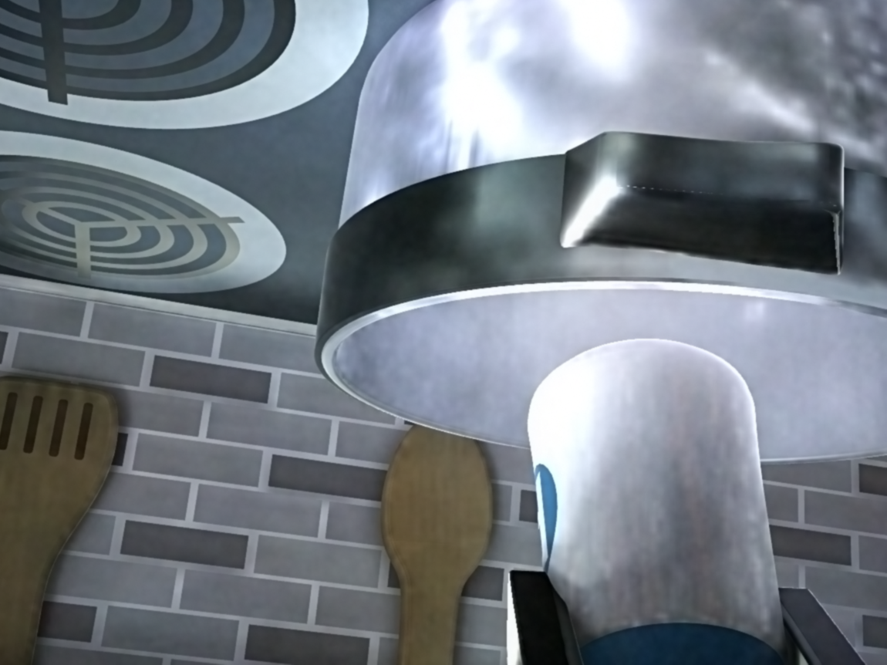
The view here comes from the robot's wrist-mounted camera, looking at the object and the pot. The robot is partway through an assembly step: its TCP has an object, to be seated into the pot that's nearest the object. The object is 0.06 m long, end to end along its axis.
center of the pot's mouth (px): [651, 397]
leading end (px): [637, 403]
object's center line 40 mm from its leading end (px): [666, 637]
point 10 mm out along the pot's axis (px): [649, 451]
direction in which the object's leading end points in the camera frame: [0.05, -0.71, 0.71]
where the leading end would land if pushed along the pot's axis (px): [639, 352]
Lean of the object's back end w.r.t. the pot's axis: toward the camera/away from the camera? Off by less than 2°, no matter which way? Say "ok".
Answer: toward
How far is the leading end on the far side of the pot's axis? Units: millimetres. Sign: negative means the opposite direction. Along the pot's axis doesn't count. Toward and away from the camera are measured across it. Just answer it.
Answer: -28.4
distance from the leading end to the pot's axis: 28.5 mm
